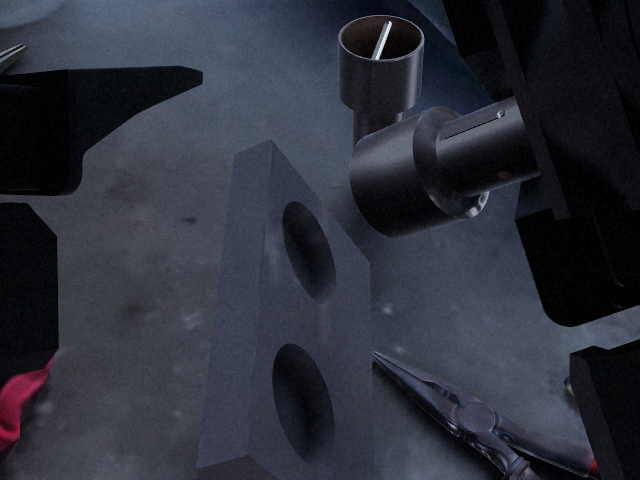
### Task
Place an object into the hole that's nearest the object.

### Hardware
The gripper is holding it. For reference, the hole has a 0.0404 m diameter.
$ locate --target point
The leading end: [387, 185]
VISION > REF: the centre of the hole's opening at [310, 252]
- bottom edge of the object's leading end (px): [406, 237]
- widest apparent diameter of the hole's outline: 108 px
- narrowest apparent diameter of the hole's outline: 42 px
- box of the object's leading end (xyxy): [348, 133, 424, 238]
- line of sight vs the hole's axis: 67°
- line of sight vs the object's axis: 49°
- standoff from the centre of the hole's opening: 37.4 mm
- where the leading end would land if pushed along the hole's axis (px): [297, 219]
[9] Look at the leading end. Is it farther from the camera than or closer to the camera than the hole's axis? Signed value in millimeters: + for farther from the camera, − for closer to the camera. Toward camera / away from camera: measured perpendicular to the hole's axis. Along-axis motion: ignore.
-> -0.6
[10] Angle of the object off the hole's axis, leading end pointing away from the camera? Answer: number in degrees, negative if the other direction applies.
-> +24
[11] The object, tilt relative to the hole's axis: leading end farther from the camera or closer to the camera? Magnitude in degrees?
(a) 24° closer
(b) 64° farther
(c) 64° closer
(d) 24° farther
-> d
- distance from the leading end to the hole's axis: 13.1 mm
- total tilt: 24°
